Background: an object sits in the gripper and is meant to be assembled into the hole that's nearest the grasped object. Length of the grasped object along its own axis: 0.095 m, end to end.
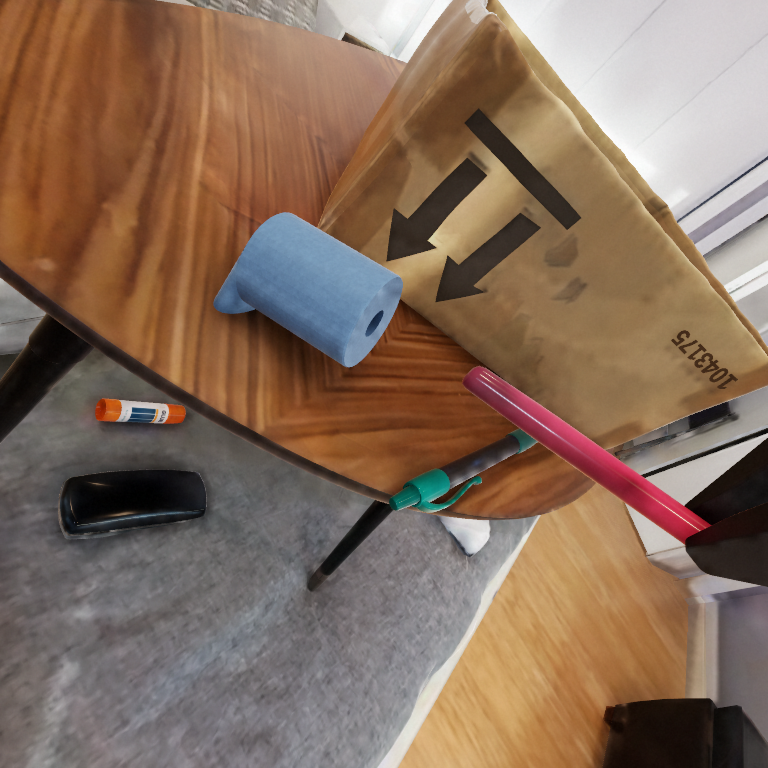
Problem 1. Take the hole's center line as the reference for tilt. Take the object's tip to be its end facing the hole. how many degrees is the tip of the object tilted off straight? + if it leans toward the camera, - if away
+3°

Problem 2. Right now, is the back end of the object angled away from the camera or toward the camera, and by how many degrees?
Away from the camera, 3 degrees
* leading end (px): (466, 373)
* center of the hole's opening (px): (374, 323)
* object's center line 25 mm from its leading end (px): (533, 420)
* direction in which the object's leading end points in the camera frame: [-0.80, -0.59, 0.12]
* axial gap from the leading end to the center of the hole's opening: 35 mm
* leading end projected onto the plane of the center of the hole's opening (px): (376, 318)
